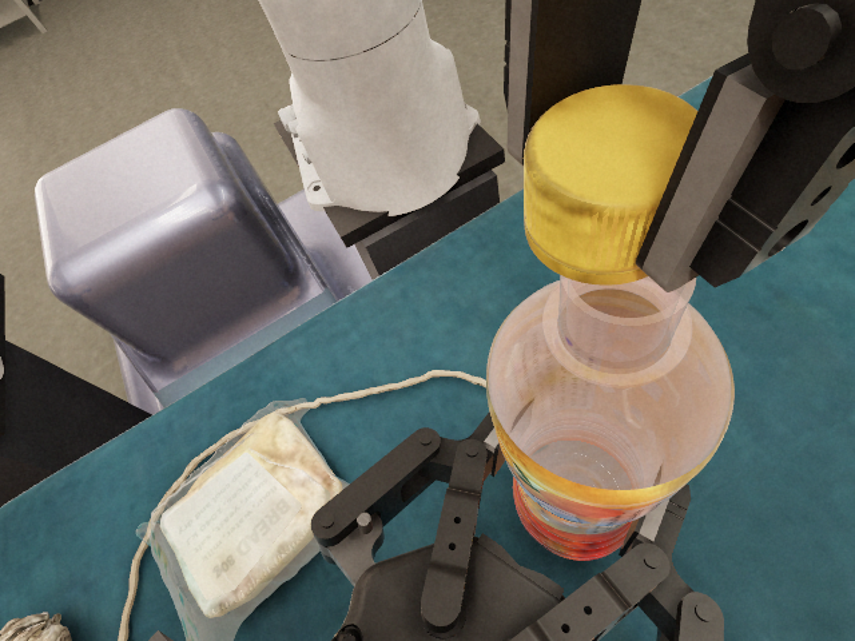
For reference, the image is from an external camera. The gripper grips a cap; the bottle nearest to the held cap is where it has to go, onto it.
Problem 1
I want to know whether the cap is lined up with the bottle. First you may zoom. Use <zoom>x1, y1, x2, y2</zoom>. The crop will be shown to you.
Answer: <zoom>480, 110, 770, 400</zoom>
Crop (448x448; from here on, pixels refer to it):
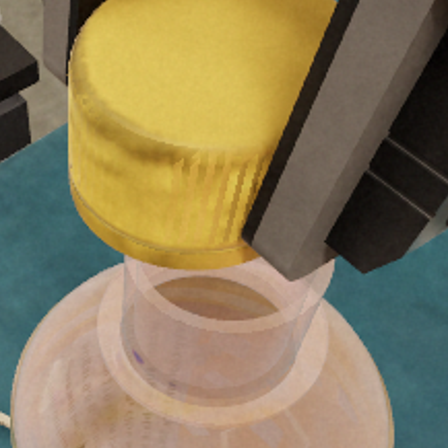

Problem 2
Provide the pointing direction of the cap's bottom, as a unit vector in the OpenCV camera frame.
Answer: [0.19, 0.48, 0.85]

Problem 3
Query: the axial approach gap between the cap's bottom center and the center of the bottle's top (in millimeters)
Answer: 6 mm

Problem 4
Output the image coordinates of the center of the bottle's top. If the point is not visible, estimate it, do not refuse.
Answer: (226, 248)

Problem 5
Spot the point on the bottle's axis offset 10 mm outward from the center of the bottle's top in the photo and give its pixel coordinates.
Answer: (238, 198)

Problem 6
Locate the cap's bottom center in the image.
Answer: (190, 171)

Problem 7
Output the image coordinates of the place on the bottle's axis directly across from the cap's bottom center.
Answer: (233, 220)

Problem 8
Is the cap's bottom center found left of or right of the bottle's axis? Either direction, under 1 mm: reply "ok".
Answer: Left

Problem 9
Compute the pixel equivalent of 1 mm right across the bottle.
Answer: 8.3

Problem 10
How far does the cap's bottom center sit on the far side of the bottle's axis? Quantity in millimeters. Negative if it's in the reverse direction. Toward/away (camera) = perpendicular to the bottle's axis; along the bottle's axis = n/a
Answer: +7

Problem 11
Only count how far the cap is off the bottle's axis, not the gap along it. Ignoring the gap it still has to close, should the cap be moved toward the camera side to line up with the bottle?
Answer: Yes

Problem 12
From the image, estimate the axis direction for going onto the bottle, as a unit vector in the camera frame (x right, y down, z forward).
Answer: [0.20, 0.50, 0.84]

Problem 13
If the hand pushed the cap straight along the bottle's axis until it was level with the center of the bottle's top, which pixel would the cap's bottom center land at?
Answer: (185, 199)
